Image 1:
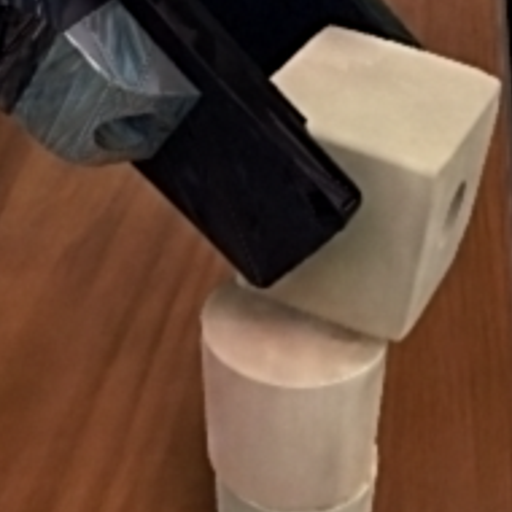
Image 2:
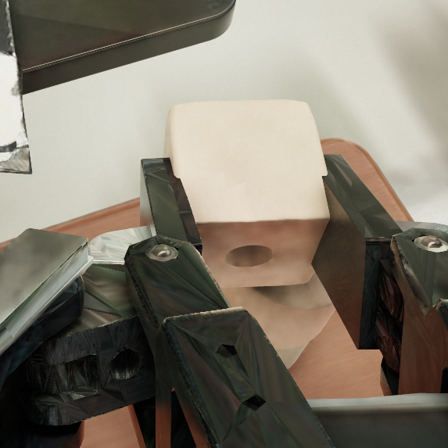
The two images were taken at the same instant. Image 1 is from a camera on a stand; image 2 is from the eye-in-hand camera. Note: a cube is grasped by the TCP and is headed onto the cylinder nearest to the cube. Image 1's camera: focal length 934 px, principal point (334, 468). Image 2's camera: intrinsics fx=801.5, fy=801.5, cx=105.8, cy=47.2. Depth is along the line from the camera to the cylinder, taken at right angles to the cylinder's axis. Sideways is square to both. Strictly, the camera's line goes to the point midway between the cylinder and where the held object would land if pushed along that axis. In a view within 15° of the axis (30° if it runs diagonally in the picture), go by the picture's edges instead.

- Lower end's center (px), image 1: (352, 265)
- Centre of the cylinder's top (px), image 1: (295, 319)
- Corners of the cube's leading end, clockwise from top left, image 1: (312, 192), (462, 245), (399, 351), (231, 288)
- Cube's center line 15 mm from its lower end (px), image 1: (365, 184)
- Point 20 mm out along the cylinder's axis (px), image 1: (302, 206)
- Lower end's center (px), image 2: (231, 228)
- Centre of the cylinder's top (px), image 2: (294, 245)
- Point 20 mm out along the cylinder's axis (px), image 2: (312, 204)
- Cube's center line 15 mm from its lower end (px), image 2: (239, 195)
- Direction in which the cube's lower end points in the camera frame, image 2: [0.00, 0.64, 0.76]
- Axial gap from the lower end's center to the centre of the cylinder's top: 2.1 mm
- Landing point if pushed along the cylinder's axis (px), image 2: (230, 232)
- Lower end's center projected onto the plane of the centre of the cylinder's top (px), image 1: (351, 276)
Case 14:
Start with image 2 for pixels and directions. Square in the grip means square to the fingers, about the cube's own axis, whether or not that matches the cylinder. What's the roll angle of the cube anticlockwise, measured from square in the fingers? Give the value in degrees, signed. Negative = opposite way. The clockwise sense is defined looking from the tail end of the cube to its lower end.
0
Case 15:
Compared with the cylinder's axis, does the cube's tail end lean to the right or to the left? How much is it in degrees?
1° left
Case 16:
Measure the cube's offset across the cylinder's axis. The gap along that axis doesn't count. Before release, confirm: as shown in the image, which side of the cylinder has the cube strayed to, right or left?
Left
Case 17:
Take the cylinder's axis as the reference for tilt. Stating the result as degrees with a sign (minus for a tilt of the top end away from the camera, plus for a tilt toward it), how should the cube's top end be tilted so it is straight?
+2°
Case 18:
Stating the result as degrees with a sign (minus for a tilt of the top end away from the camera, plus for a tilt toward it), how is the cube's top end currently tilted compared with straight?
-2°
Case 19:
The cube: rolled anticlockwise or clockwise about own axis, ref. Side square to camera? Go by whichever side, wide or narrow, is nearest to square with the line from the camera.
Anticlockwise
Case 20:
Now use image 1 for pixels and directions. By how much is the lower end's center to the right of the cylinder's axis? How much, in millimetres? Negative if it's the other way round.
8.1
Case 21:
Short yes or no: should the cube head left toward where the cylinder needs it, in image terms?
Yes
